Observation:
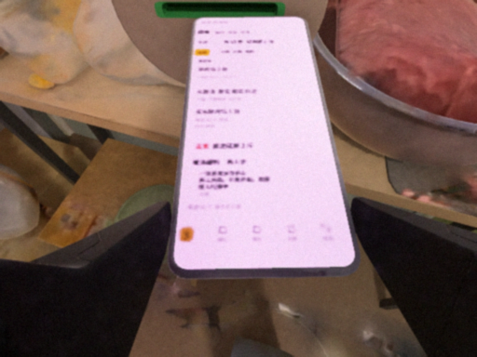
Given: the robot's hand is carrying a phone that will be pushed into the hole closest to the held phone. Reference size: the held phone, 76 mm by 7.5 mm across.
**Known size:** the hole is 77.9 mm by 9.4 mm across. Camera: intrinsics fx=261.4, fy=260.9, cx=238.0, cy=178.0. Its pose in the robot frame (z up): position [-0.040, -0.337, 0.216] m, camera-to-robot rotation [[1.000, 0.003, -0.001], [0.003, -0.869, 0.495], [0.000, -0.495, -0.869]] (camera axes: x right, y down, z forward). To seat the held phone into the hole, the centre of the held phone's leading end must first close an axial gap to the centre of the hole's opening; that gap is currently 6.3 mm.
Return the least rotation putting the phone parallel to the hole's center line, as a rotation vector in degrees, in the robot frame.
[-2, 0, -1]
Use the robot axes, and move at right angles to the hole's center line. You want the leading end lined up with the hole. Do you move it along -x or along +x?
-x
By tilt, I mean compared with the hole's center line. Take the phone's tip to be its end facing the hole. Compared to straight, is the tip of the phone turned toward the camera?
Yes
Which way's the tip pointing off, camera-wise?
Toward the camera.
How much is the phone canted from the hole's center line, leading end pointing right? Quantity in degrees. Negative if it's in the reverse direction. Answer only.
-1
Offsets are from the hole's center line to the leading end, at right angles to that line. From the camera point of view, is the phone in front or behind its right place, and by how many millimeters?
Behind, 3 mm
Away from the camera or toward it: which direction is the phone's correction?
Toward the camera.
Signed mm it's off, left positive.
-20 mm
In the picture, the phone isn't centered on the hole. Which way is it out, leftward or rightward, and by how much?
Rightward, 20 mm
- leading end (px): [249, 20]
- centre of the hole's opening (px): [220, 10]
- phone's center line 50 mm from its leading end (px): [252, 71]
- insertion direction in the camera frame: [0.00, -0.87, 0.50]
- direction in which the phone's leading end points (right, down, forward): [-0.02, -0.89, 0.46]
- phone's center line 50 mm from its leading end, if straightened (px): [251, 69]
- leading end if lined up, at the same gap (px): [219, 15]
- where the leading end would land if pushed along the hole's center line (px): [249, 15]
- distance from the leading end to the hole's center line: 20 mm
